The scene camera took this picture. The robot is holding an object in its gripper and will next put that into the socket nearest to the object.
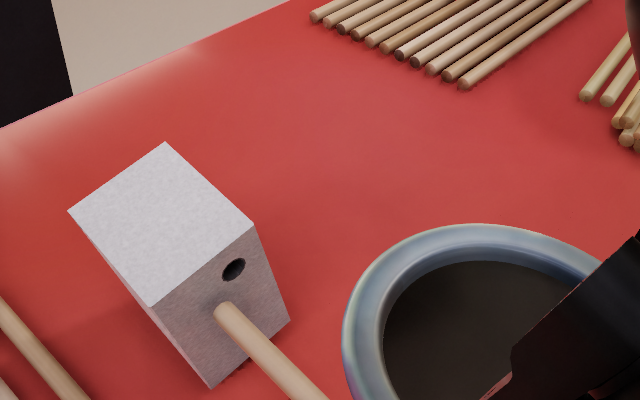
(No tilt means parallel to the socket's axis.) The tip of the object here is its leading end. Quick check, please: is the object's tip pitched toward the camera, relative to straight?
No
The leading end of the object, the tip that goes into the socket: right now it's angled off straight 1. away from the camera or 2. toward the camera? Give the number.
1
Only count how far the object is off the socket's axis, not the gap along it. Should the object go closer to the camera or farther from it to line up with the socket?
Closer
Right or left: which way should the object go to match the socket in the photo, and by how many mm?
Right, 10.1 mm
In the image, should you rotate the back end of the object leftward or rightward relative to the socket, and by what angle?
Leftward, 2°
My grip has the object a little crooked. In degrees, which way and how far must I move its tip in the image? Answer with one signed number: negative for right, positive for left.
-2°
